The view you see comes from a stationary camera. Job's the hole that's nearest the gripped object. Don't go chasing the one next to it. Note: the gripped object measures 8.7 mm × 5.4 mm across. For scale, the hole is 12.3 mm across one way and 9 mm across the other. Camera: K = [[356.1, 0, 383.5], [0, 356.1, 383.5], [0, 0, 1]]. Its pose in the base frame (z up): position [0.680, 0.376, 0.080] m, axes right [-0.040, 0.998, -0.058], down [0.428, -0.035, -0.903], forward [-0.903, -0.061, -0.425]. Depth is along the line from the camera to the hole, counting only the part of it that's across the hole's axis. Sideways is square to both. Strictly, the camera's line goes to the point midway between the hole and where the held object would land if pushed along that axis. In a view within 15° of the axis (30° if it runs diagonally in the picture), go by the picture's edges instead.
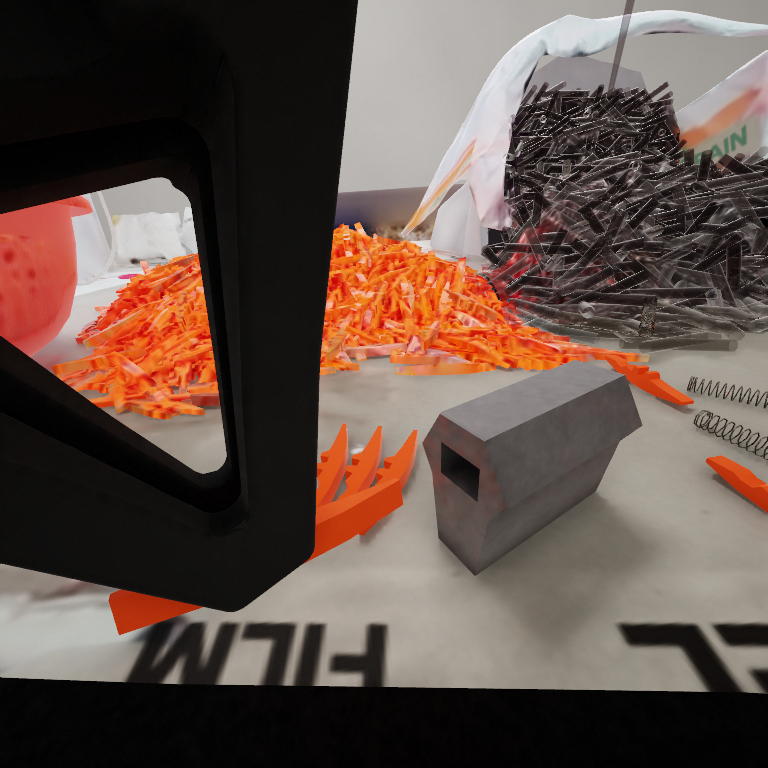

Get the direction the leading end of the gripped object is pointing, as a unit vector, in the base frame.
[-0.56, 0.83, -0.07]
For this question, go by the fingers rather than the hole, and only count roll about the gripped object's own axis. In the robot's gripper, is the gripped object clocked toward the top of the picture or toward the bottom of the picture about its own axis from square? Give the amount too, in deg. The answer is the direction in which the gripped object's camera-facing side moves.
up, 10°
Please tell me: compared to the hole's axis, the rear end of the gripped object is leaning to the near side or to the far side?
near side
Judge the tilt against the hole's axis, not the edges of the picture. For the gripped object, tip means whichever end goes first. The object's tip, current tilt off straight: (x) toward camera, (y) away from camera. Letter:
y
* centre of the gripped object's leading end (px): (400, 491)
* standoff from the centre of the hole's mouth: 15.7 mm
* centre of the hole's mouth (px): (458, 471)
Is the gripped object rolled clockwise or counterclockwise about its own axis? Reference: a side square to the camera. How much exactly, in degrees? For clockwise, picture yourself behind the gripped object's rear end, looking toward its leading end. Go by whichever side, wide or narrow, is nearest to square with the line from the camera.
clockwise, 29°
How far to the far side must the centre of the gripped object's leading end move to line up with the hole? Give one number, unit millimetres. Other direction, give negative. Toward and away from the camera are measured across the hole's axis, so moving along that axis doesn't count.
+1.3
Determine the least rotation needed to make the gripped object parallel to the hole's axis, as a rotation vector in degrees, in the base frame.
[3, 2, 0]
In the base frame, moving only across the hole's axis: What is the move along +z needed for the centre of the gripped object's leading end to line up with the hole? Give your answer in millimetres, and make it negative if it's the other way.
-2.0
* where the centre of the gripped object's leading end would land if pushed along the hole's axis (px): (458, 463)
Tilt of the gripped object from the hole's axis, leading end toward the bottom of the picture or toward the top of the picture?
down
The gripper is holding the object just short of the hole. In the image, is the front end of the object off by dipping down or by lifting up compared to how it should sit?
down
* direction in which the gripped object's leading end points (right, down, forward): [0.85, -0.21, 0.48]
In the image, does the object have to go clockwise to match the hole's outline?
Yes.
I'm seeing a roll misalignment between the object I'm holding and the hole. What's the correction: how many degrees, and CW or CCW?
17° CW
